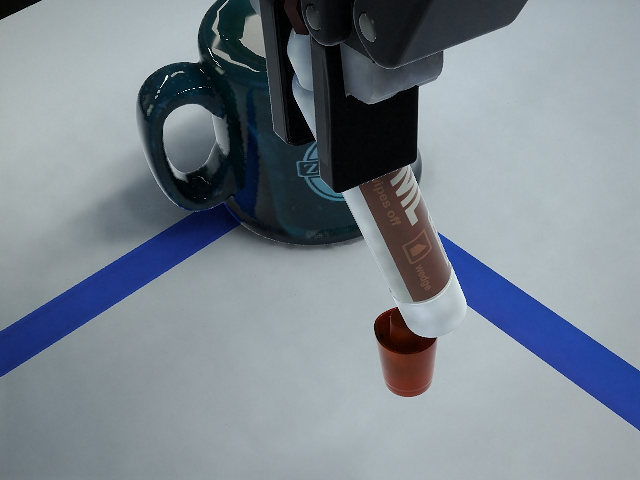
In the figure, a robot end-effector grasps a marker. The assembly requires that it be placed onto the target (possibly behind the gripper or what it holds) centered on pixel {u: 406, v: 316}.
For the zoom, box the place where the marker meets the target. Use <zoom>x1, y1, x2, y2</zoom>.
<zoom>360, 210, 520, 370</zoom>
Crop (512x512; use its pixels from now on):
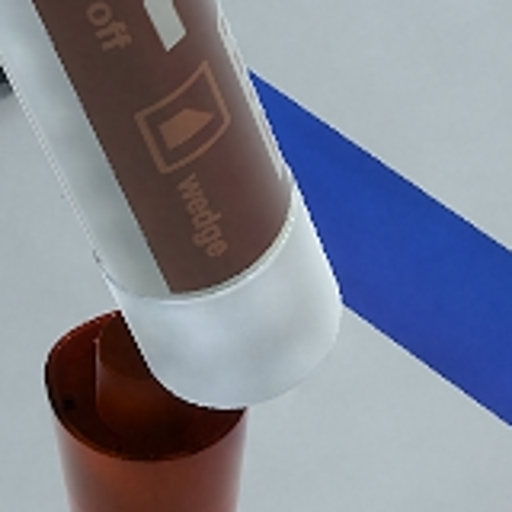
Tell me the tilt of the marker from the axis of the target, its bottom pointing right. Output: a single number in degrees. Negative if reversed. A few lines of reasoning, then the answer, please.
Bottom at (241, 323)
30 mm back along its center line: (148, 116)
If it were straight, that would be at (241, 77)
The difference has a component of 93.8 px left
At about 12.57 px/mm, that's 93.8 / 12.57 = 7.5 mm
Its back end leans asin(7.5 / 30) = 14° that way, so its bottom points right
=> 14
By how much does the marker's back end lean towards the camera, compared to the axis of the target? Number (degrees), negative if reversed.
6
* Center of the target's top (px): (147, 341)
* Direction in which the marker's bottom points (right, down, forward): [0.33, 0.60, 0.73]
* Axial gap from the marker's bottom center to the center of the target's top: 5.1 mm
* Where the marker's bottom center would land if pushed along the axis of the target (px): (241, 361)
